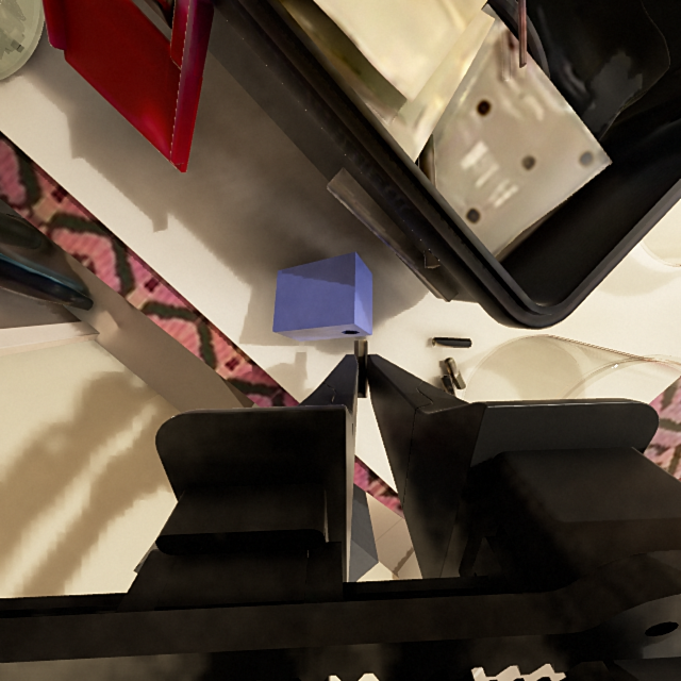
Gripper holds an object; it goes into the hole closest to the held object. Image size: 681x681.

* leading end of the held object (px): (361, 340)
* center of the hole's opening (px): (350, 332)
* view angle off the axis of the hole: 76°
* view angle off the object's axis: 79°
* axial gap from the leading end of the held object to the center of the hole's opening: 2.6 mm
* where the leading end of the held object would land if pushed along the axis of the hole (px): (361, 334)
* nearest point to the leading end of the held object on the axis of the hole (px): (350, 338)

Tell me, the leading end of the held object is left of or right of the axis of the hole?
right

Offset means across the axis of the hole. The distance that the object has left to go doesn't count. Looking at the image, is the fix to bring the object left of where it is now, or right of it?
The fix is to bring it left.
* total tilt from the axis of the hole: 2°
